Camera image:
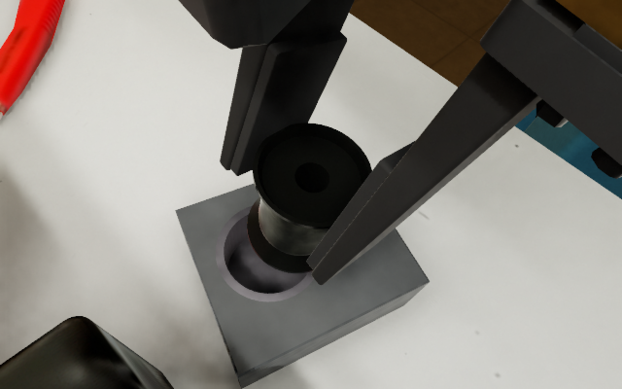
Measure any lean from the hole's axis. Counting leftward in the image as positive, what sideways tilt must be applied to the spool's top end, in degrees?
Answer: 4°
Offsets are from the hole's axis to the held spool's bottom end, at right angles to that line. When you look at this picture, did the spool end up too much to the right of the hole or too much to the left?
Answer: right
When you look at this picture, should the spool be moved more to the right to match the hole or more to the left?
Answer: left
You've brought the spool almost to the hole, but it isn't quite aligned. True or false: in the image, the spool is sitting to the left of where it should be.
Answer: False
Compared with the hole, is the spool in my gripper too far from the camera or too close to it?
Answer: It's too far from the camera.
